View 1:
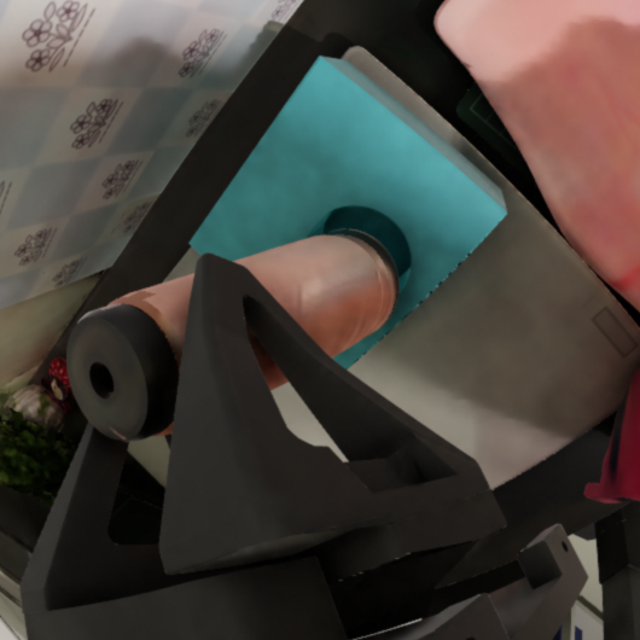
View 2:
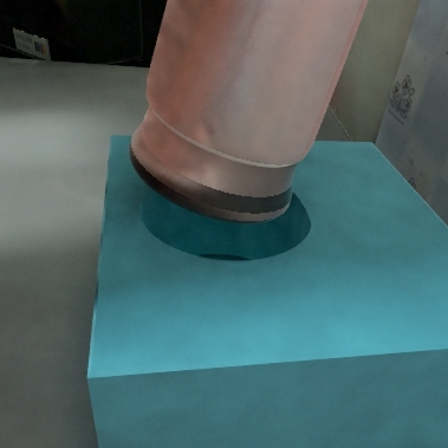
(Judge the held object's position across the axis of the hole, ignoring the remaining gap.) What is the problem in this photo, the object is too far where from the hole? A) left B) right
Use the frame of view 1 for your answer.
A

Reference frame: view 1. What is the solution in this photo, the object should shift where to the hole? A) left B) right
B

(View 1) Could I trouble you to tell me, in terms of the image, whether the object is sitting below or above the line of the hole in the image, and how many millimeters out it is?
Below, 8.0 mm

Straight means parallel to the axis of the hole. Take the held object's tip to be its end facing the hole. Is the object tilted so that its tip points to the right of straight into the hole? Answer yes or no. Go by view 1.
yes

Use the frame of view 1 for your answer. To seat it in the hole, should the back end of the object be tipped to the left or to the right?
right

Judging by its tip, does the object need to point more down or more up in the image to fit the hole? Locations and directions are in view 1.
up

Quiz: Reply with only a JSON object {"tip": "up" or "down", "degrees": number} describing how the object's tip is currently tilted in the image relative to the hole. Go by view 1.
{"tip": "down", "degrees": 10}
